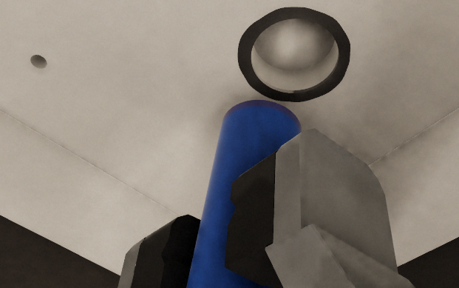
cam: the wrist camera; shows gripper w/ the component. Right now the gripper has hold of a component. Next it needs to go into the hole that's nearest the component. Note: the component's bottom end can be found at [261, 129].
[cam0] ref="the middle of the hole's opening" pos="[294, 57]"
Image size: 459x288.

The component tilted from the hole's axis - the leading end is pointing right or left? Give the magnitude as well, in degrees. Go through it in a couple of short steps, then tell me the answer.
Leading end at [261, 129]
30 mm back along its center line: [243, 257]
If it were straight, that would be at [256, 253]
The difference has a component of 13.6 px left
At about 6.33 px/mm, that's 13.6 / 6.33 = 2.1 mm
Its rear end leans asin(2.1 / 30) = 4° that way, so its leading end points right
Answer: 4° right

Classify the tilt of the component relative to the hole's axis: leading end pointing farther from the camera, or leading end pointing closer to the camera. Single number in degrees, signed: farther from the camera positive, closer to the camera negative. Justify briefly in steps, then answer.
If it were straight, the component would be seen about 40° from end-on
It's seen about 43° from end-on
Its rear end leans 43 - 40 = 3° farther from the camera, so its leading end points closer to the camera
Answer: -3

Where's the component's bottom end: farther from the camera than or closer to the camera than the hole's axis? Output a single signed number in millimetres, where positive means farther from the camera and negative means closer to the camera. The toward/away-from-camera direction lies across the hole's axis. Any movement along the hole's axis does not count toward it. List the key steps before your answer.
Leading end at [261, 129], hole at [294, 57]
Gap along the axis ≈ 8.6 mm
Pushed straight in, it lands at [262, 102]
Its miss has a component of 44.7 px farther from the camera
Scale that way ≈ 4.03 px/mm
Offset = 44.7 / 4.03 = 11.1 mm
Answer: 11.1

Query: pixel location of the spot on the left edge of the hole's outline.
[250, 58]

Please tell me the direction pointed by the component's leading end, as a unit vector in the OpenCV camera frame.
[0.14, -0.69, 0.71]
